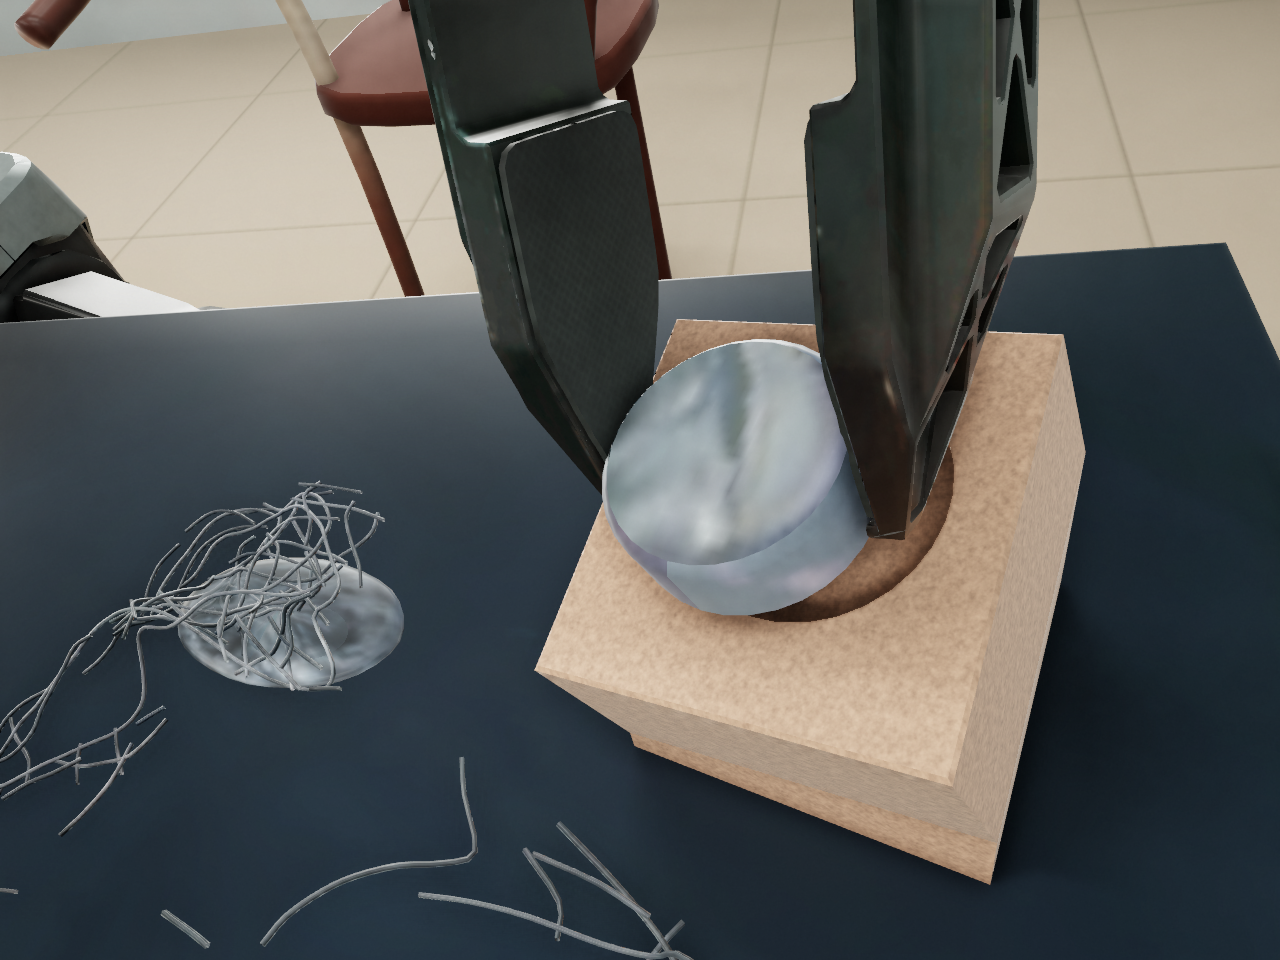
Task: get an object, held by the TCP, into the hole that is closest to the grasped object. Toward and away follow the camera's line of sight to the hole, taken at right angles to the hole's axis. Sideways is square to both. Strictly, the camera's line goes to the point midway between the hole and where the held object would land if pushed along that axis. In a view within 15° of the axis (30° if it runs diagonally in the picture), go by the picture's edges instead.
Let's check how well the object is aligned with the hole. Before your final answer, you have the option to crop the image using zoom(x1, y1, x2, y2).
zoom(570, 330, 1170, 930)
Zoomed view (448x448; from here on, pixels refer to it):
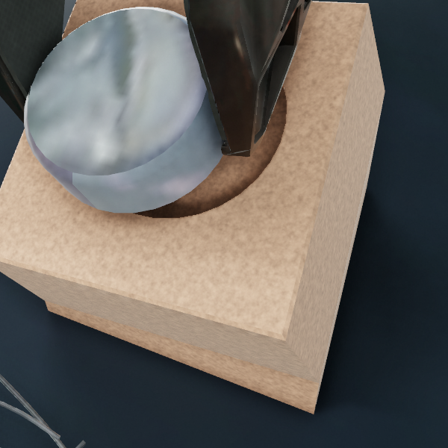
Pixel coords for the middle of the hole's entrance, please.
(177,118)
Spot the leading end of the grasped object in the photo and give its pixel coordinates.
(139,124)
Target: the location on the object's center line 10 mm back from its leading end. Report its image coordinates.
(120,97)
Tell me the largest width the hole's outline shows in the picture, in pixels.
216
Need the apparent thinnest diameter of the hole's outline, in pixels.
179
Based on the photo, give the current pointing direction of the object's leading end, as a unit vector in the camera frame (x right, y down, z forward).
[0.43, 0.49, 0.76]
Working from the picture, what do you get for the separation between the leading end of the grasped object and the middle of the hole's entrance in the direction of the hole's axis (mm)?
3
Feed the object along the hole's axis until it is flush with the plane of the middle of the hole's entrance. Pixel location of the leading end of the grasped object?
(145,132)
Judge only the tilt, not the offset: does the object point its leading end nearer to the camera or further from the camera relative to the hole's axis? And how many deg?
1 deg nearer
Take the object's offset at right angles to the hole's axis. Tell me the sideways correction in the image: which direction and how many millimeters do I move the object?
Right, 6 mm
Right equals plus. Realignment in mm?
6 mm
